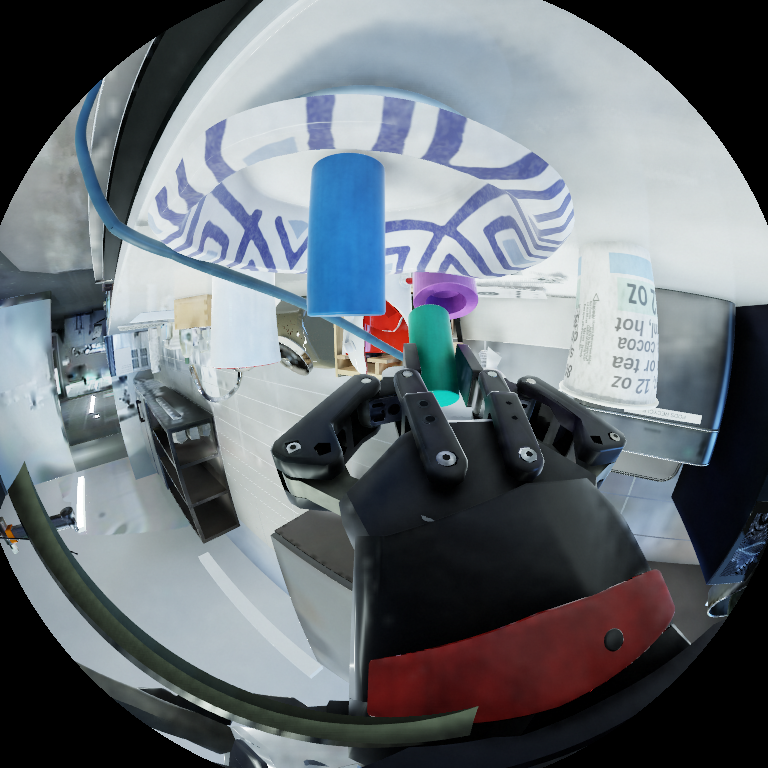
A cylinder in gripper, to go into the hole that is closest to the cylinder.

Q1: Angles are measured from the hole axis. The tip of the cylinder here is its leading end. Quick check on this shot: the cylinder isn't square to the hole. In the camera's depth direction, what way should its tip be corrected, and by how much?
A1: Toward the camera, 5.4°

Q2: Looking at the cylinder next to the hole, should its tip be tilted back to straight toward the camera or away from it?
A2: Its tip should be tilted back toward the camera.

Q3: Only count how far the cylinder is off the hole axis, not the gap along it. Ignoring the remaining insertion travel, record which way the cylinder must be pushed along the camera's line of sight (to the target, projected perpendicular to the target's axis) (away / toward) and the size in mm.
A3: Away, 3.7 mm

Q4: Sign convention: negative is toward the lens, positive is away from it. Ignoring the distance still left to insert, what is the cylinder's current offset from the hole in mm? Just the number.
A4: -3.7

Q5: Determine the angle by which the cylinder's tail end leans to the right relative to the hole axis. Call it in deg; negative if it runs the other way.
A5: 3.2
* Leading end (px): [428, 316]
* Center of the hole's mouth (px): [446, 303]
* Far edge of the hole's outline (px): [446, 314]
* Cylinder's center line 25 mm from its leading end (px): [431, 347]
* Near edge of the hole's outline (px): [445, 290]
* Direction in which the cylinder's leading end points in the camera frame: [0.00, -0.91, 0.41]
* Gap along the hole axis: 13.2 mm
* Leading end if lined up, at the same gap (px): [447, 318]
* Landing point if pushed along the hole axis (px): [427, 301]
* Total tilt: 6.3 degrees
